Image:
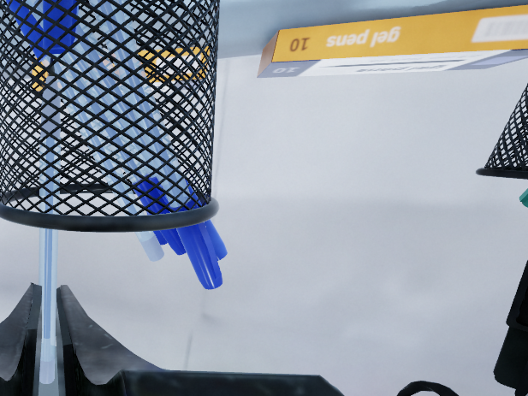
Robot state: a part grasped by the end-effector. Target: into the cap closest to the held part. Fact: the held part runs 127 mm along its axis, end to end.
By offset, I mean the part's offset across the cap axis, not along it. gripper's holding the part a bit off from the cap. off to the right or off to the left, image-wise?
to the left
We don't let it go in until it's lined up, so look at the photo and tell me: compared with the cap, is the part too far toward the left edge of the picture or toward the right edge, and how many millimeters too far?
Toward the left edge, 2 mm
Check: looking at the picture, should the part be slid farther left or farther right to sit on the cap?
Farther right
